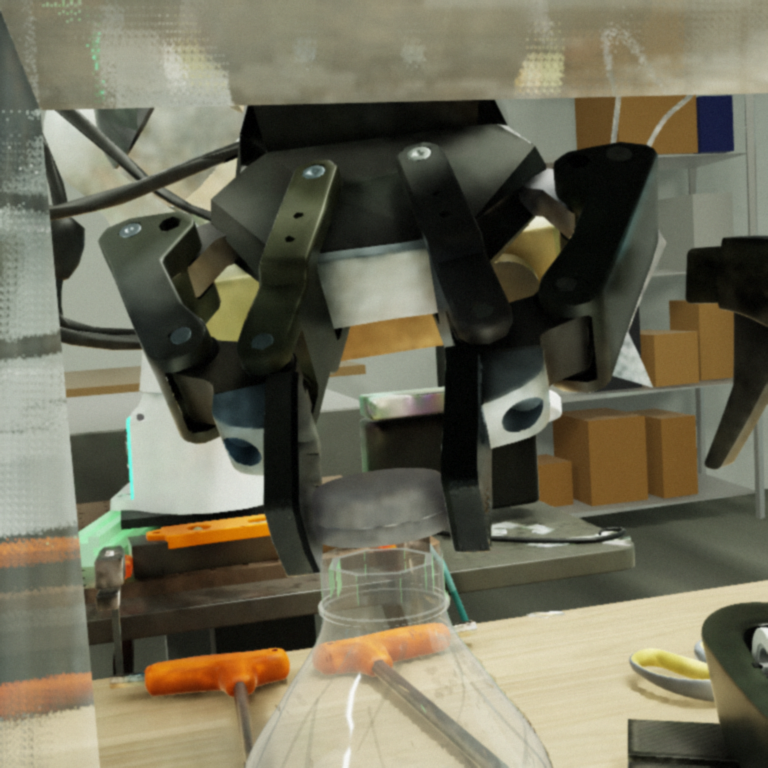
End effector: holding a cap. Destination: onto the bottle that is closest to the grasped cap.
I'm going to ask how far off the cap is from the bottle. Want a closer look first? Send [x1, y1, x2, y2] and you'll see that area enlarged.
[260, 450, 500, 690]
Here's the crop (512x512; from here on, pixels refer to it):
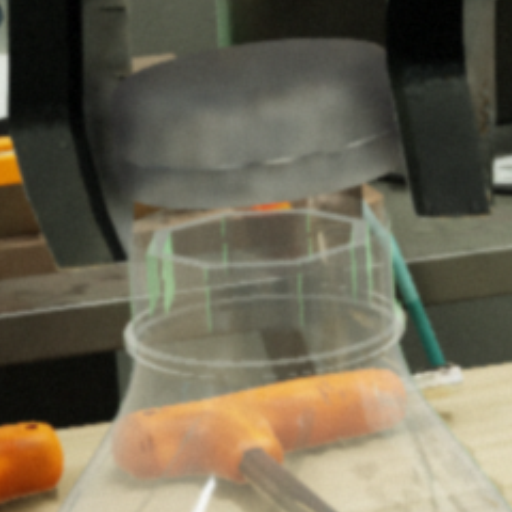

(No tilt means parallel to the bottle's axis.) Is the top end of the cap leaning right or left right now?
Left

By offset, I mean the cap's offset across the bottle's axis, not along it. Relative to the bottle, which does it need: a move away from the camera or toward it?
away

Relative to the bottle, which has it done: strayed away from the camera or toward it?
toward
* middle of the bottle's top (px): [258, 237]
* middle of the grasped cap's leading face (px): [265, 169]
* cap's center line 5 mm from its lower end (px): [258, 115]
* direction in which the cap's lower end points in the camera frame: [0.13, 0.99, 0.10]
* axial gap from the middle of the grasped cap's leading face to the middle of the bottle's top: 6.7 mm
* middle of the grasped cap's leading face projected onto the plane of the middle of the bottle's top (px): [270, 242]
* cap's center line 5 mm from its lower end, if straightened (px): [262, 114]
